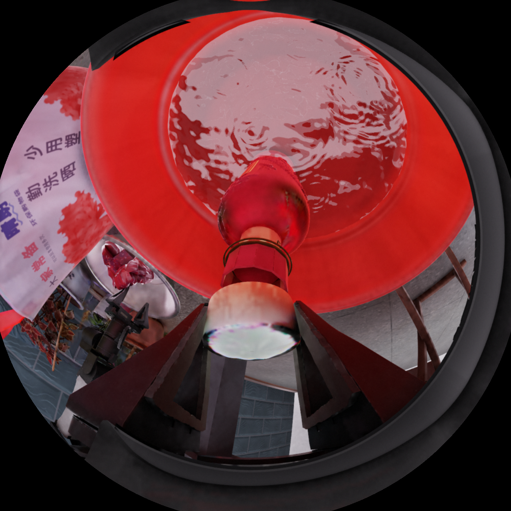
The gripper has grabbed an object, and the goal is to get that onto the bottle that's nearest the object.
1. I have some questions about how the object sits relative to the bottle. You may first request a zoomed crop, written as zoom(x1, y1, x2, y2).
zoom(180, 220, 330, 370)
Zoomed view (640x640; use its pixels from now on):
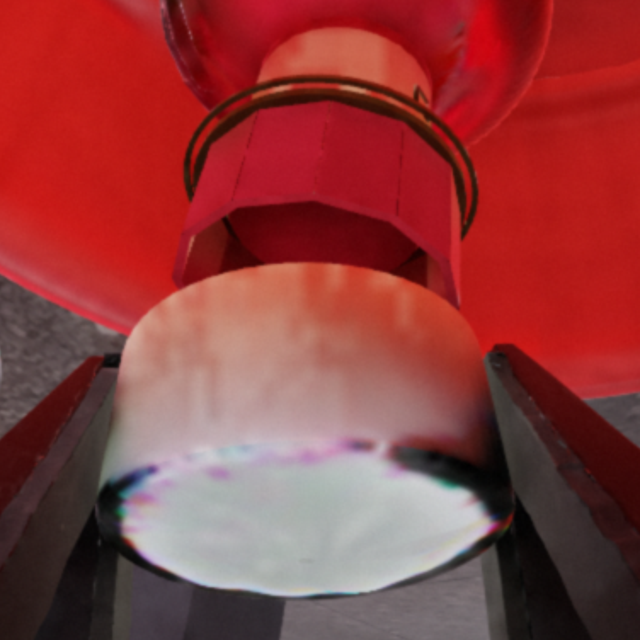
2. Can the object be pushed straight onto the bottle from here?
No. Swing the object's tail end 8° left and 4° farther from the camera, pivoting on its leading end. Then guide it straight on.
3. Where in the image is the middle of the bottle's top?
[313, 296]
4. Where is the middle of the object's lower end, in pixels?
[301, 379]
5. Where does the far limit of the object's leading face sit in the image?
[289, 462]
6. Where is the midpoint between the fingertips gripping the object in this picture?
[303, 391]
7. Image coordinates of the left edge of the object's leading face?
[122, 368]
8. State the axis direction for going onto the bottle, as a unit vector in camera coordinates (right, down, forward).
[0.12, -0.67, 0.74]
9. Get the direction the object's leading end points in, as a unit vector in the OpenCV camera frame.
[-0.03, -0.64, 0.77]
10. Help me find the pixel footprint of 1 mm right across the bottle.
7.3
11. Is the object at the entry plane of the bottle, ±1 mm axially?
No
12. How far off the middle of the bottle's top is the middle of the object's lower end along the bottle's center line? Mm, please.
13.7 mm
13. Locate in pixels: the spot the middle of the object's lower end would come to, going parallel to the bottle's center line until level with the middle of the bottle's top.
[315, 295]
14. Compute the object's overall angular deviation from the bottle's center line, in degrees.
9
